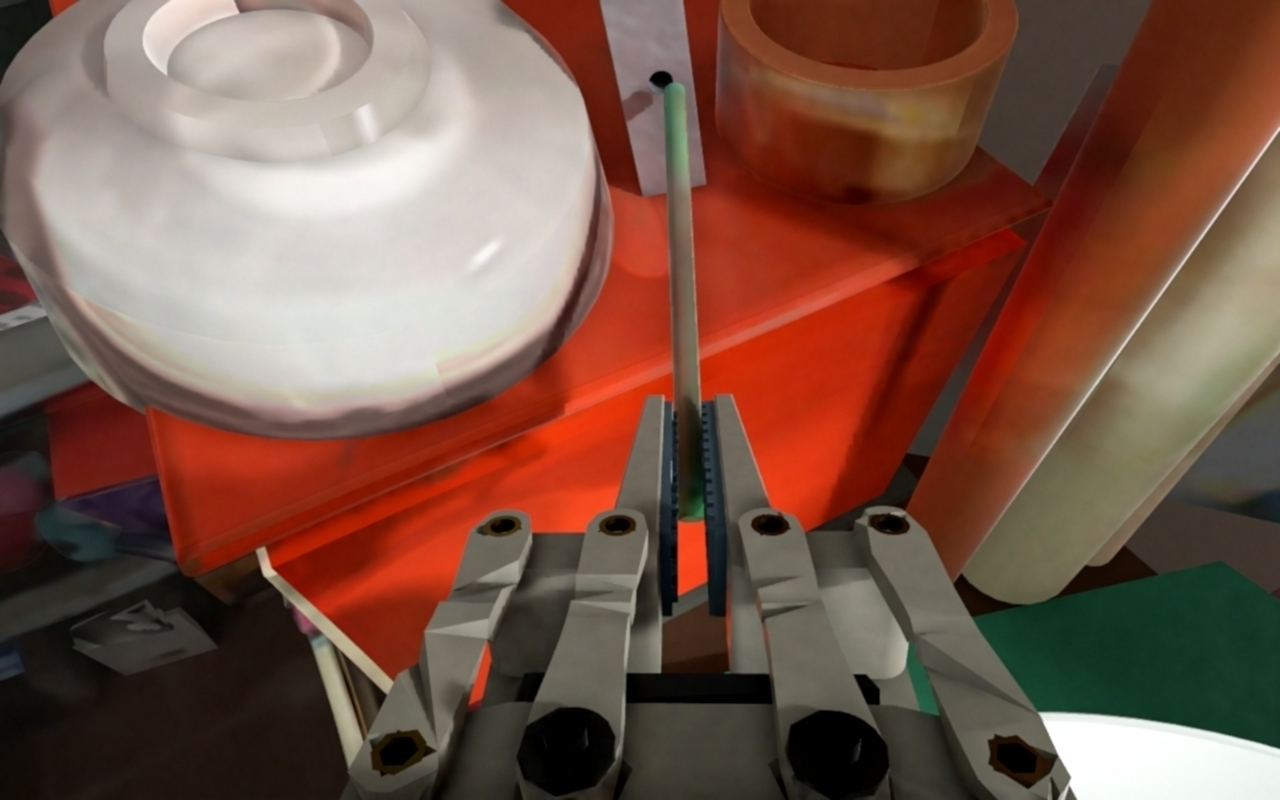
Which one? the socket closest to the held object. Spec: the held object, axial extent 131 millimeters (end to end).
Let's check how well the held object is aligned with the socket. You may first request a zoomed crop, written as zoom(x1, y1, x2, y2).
zoom(610, 40, 740, 170)
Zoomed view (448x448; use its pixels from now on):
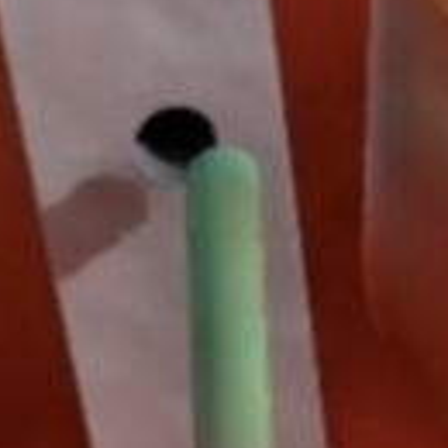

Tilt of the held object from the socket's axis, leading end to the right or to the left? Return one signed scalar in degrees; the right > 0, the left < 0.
8

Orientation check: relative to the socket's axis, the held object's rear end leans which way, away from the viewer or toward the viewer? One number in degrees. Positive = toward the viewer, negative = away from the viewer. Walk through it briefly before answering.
If it were straight, the held object would be seen about 35° from end-on
It's seen about 46° from end-on
Its rear end leans 46 - 35 = 11° away from the viewer, so its leading end points toward the viewer
Answer: -11
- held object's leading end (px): (222, 175)
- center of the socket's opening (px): (175, 145)
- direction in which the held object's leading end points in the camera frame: [-0.02, -0.92, 0.38]
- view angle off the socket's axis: 34 degrees
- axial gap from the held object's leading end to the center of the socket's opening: 6.6 mm
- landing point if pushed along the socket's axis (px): (212, 131)
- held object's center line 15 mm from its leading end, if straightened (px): (246, 281)
